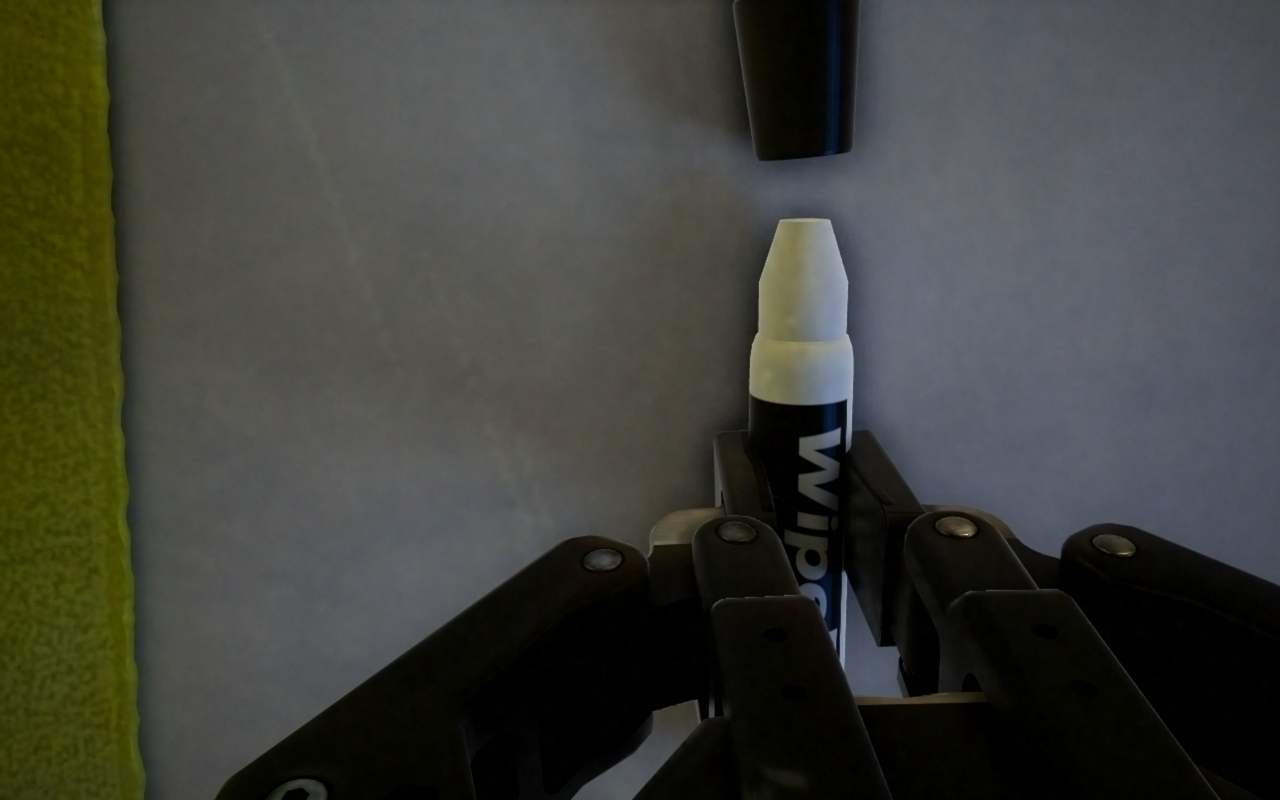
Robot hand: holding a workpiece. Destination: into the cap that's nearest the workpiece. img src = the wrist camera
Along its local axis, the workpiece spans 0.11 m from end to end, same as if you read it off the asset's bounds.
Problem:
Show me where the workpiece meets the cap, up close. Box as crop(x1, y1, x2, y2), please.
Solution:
crop(600, 100, 1090, 590)
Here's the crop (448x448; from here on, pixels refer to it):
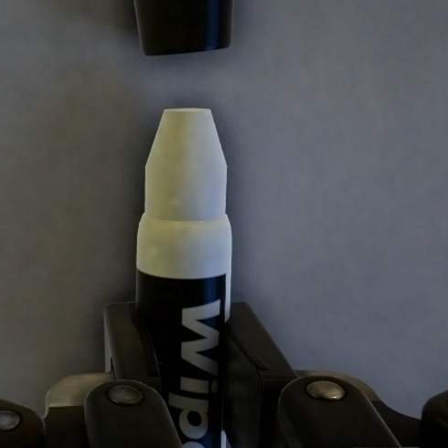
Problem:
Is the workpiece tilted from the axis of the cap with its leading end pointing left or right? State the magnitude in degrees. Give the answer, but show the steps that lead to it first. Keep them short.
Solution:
Leading end at [187, 109]
50 mm back along its center line: [180, 374]
If it were straight, that would be at [200, 369]
The difference has a component of 20.0 px left
At about 5.27 px/mm, that's 20.0 / 5.27 = 3.8 mm
Its rear end leans asin(3.8 / 50) = 4° that way, so its leading end points right
So: right, 4°
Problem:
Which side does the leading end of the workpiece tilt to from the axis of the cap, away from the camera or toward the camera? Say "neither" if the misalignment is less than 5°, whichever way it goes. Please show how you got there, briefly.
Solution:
Leading end at [187, 109]
50 mm back along its center line: [180, 374]
If it were straight, that would be at [200, 369]
The difference has a component of 5.5 px toward the camera
At about 2.16 px/mm, that's 5.5 / 2.16 = 2.5 mm
Its rear end leans asin(2.5 / 50) = 3° that way, so its leading end points away from the camera
So: neither
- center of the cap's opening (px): [186, 48]
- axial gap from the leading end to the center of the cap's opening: 10.4 mm
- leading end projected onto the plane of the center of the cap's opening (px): [184, 49]
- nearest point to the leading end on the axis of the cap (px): [189, 109]
